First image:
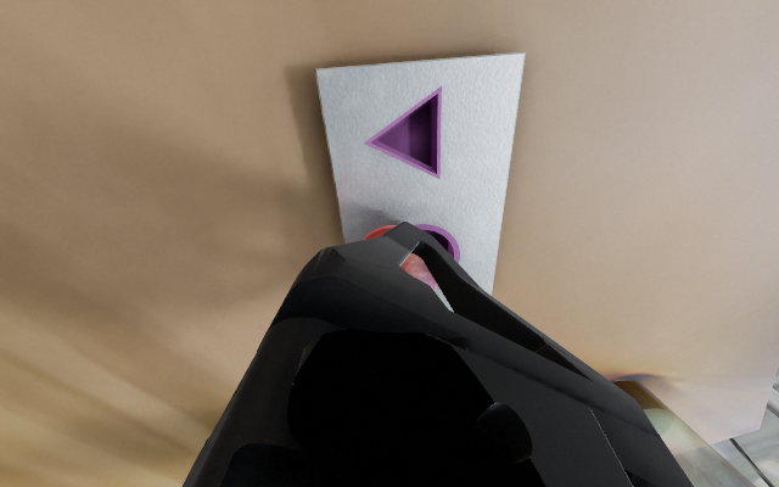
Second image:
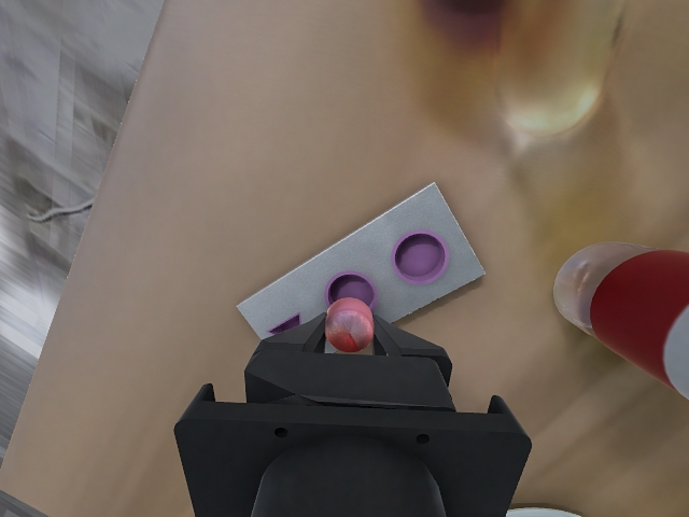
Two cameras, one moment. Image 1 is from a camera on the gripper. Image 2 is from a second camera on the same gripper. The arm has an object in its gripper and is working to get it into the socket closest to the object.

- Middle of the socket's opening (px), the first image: (418, 261)
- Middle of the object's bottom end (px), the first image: (395, 258)
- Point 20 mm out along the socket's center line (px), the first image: (426, 289)
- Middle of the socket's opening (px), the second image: (351, 296)
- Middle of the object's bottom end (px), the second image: (349, 318)
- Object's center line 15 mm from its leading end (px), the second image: (349, 331)
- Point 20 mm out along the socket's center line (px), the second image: (348, 308)
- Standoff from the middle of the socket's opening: 6.9 mm
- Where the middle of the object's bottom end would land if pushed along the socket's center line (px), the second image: (350, 314)
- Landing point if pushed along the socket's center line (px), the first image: (393, 249)
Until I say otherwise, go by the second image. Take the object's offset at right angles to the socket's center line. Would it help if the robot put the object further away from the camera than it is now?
No
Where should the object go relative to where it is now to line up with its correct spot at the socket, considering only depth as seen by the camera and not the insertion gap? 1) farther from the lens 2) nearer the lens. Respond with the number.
2
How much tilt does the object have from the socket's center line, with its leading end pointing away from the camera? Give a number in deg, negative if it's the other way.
-3.2
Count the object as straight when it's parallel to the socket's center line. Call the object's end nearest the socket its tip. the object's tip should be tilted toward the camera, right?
no
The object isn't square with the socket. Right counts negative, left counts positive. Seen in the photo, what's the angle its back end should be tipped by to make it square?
4.3°
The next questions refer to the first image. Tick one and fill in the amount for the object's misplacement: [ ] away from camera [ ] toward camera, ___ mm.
Toward camera, 9.4 mm
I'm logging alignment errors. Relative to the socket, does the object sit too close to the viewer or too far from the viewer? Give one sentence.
It sits too close to the viewer.
